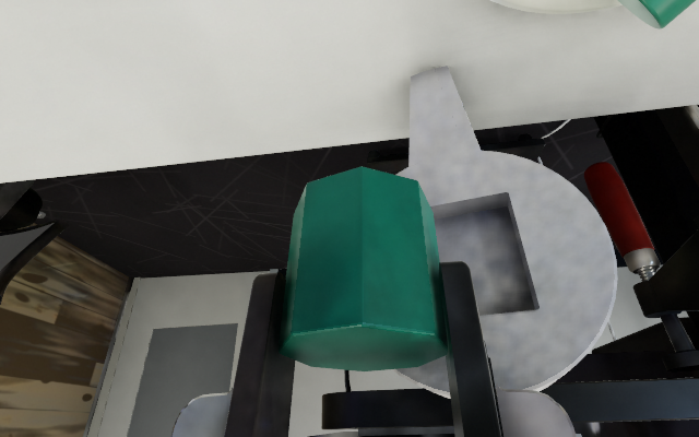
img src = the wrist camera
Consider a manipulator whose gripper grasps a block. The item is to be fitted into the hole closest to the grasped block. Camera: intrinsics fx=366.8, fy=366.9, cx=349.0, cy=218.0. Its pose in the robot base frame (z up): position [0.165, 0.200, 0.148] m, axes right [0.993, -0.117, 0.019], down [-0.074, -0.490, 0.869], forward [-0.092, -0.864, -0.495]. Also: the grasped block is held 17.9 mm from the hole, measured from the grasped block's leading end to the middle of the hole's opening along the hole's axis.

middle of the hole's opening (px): [460, 254]
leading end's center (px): [387, 299]
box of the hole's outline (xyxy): [399, 191, 540, 322]
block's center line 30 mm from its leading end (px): [344, 256]
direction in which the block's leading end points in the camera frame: [0.42, 0.51, 0.75]
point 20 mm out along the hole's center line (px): [454, 229]
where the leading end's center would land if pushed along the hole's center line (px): [401, 314]
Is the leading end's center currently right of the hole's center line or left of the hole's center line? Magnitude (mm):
left, 27 mm
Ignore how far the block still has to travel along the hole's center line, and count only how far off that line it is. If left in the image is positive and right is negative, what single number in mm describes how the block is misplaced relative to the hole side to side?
+27 mm
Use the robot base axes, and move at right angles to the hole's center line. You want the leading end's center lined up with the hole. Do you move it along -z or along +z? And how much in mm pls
-z, 18 mm
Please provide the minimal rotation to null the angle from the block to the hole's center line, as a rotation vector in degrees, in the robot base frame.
[5, 1, -5]
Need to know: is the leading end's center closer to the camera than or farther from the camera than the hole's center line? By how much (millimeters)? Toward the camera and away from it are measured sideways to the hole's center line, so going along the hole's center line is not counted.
closer, 10 mm
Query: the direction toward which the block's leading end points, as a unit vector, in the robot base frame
[0.31, -0.95, 0.08]
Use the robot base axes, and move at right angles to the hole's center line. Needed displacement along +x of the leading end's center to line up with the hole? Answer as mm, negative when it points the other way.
22
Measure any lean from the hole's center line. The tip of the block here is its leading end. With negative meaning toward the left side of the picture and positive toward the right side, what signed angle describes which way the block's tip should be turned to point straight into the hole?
-3°
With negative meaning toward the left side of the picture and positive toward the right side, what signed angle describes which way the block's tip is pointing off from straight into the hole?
+3°
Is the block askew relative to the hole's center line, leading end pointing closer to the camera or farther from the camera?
closer
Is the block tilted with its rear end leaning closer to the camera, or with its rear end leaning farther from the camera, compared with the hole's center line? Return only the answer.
farther
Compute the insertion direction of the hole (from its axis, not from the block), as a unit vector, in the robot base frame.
[0.23, -0.97, 0.00]
